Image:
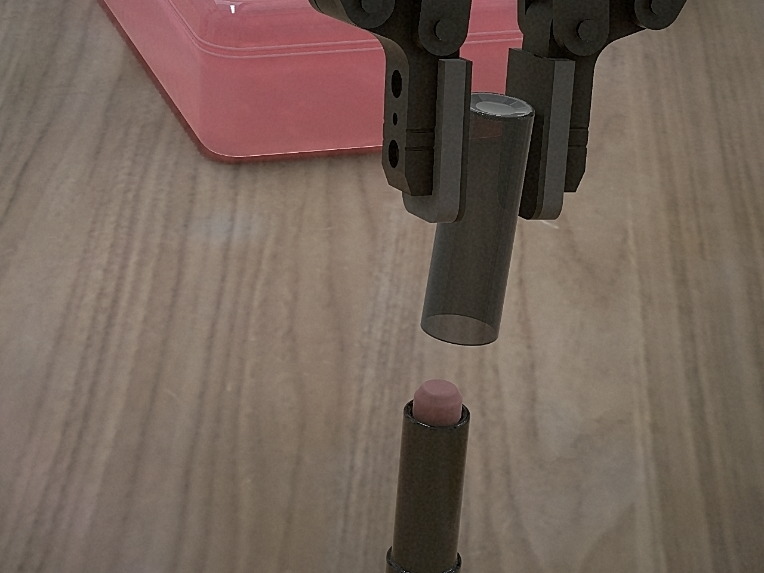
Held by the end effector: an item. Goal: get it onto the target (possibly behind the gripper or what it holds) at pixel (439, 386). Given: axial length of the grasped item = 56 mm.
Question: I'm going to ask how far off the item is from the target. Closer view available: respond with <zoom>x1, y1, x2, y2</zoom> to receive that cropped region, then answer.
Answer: <zoom>290, 170, 580, 460</zoom>
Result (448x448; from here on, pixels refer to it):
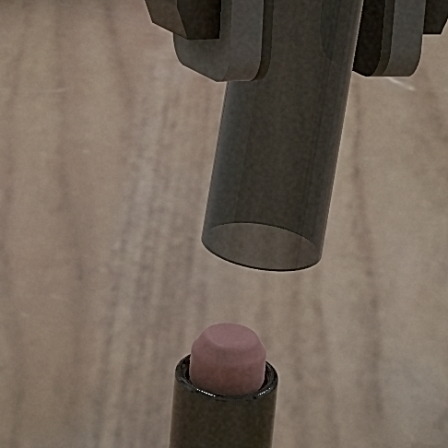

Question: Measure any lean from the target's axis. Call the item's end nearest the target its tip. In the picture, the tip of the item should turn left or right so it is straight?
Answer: right

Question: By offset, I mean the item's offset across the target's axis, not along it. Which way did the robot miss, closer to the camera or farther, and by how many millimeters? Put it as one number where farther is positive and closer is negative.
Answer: +4 mm

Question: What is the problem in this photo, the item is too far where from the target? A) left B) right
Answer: B

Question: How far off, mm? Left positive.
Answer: -4 mm

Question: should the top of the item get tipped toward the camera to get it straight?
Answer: yes

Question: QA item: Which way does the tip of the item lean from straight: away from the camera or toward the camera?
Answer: The tip leans 5° toward the camera.
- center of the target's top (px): (230, 333)
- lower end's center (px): (261, 246)
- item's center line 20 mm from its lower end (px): (280, 125)
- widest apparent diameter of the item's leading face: 122 px
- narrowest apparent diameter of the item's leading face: 46 px
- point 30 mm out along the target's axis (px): (245, 158)
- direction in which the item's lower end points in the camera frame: [-0.14, 0.92, 0.37]
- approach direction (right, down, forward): [-0.07, 0.89, 0.45]
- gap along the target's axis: 13 mm
